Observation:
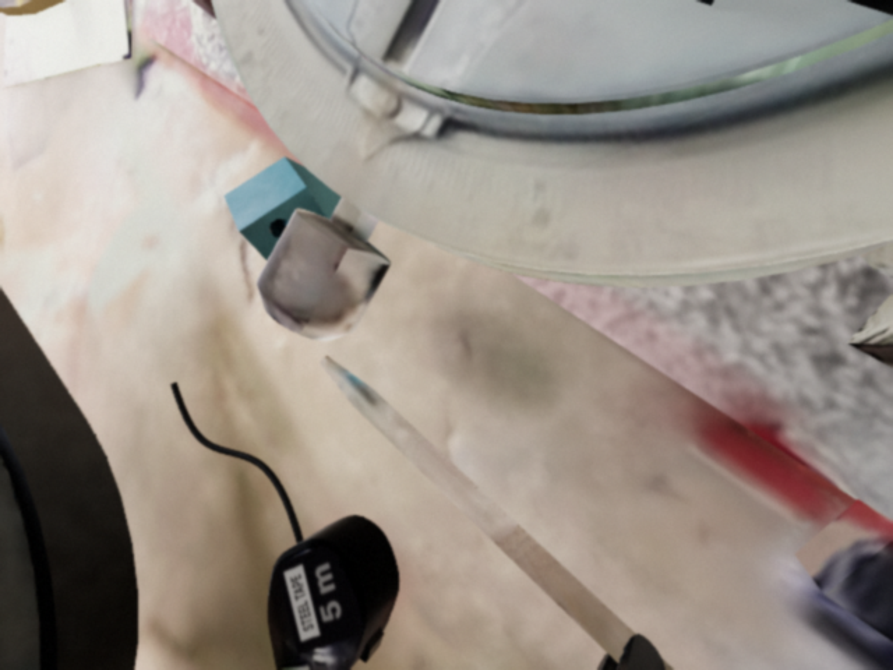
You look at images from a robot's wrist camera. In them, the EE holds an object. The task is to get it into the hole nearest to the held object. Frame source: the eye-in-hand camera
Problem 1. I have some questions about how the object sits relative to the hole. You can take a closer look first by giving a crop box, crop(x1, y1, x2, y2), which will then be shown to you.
crop(100, 160, 430, 490)
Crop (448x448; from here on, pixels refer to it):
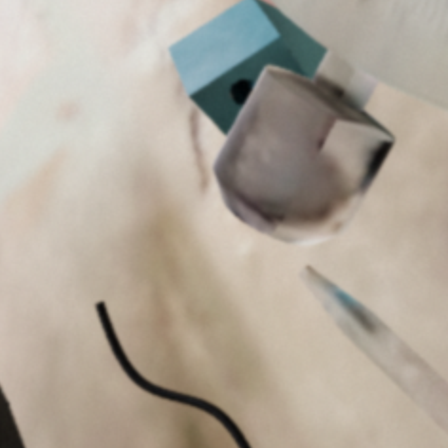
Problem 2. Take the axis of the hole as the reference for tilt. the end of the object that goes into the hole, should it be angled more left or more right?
right
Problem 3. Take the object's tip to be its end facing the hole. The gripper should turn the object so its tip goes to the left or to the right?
So the tip goes to the right.
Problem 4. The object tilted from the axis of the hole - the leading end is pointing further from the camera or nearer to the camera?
Nearer
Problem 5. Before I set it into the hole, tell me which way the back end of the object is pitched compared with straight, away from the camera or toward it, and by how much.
Away from the camera by 14°
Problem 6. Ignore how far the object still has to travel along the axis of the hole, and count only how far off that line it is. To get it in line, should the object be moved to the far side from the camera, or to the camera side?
To the camera side, 6.1 mm.
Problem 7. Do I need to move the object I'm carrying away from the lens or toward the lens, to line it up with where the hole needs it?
I need to move it toward the lens.
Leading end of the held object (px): (304, 271)
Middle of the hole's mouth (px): (244, 92)
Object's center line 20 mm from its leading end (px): (357, 321)
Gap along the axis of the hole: 80.7 mm
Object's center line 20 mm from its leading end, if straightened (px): (331, 327)
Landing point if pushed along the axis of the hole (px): (229, 116)
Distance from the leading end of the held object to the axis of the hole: 10.2 mm
